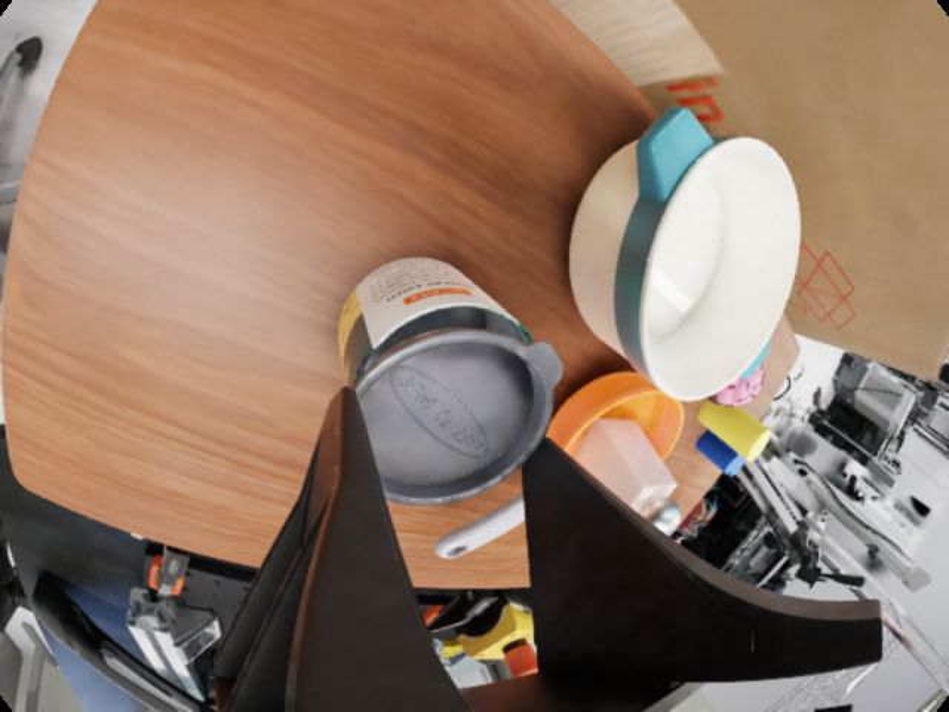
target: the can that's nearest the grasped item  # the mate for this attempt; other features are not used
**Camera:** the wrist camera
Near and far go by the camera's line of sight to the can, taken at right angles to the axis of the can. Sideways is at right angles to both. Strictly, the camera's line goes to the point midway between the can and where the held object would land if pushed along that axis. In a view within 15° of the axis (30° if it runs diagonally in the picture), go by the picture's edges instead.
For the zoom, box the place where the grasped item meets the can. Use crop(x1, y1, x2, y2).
crop(280, 200, 630, 550)
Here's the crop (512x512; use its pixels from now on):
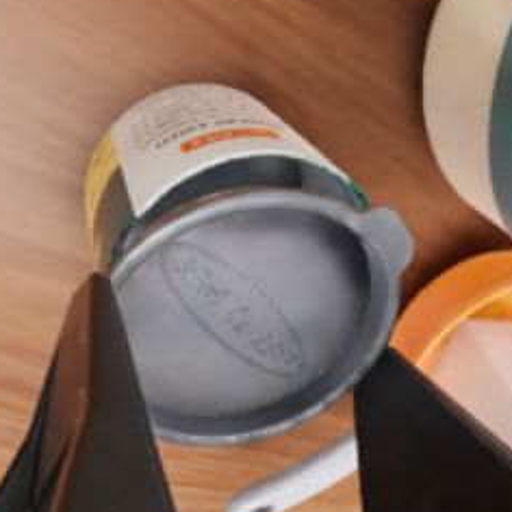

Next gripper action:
Tilt the grasped item's rear end 4° right and 2° closer to the camera, pivoting on its leading end. Shift the grasped item 4.2 mm right. Then guide it straight in.
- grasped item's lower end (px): (240, 315)
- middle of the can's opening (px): (250, 291)
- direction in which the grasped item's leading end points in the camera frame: [-0.31, -0.51, 0.80]
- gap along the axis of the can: 5.5 mm
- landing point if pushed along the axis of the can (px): (233, 301)
